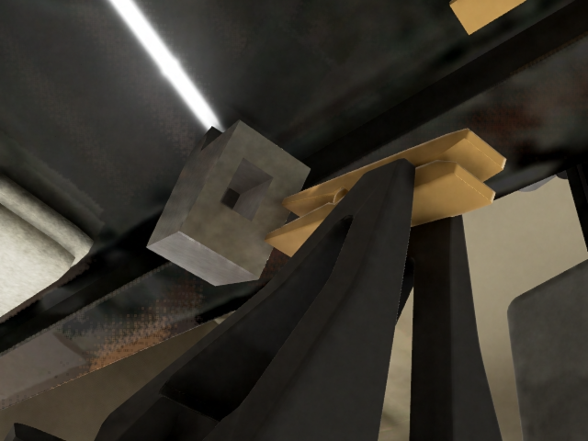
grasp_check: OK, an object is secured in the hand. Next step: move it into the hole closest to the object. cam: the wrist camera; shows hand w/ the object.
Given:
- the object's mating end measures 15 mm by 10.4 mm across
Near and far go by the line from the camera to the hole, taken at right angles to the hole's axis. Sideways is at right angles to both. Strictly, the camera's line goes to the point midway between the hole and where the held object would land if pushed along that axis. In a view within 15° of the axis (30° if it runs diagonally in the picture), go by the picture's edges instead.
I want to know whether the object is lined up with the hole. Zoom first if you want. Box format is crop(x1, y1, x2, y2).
crop(170, 110, 420, 360)
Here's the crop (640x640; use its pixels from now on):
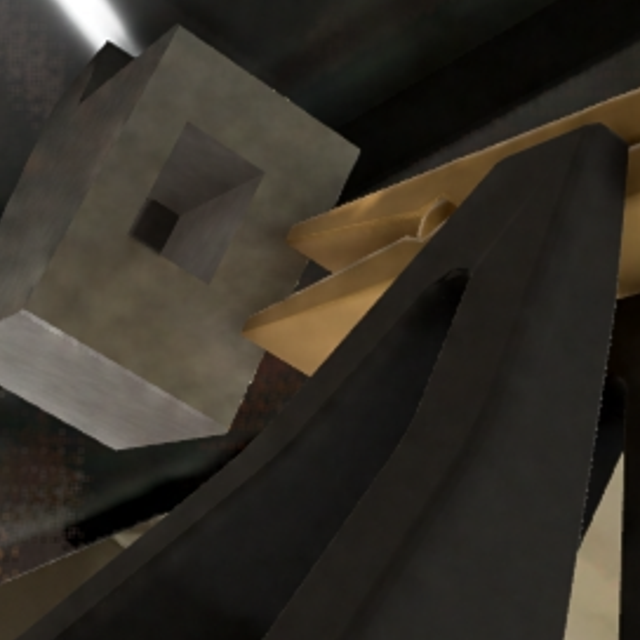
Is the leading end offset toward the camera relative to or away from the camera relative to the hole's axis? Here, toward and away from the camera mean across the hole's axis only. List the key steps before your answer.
Leading end at (302, 301), hole at (198, 202)
Gap along the axis ≈ 0.5 mm
Pushed straight in, it lands at (300, 302)
Its miss has a component of 57.3 px away from the camera
Scale that way ≈ 7.6 px/mm
Offset = 57.3 / 7.6 = 7.5 mm
=> away
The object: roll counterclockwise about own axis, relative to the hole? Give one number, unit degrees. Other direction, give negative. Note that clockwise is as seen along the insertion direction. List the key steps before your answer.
Across its leading end, its midline runs from (266, 279) to (337, 323)
Matched to the hole, that would run from (266, 279) to (337, 323)
So it's rolled about 0°
=> 0
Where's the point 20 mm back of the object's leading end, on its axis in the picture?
(385, 274)
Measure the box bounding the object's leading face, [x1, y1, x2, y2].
[240, 225, 361, 377]
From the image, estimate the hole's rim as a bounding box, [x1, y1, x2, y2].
[127, 120, 265, 285]
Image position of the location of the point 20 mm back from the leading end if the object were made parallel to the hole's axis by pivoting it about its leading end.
(386, 275)
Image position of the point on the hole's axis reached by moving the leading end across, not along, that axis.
(199, 201)
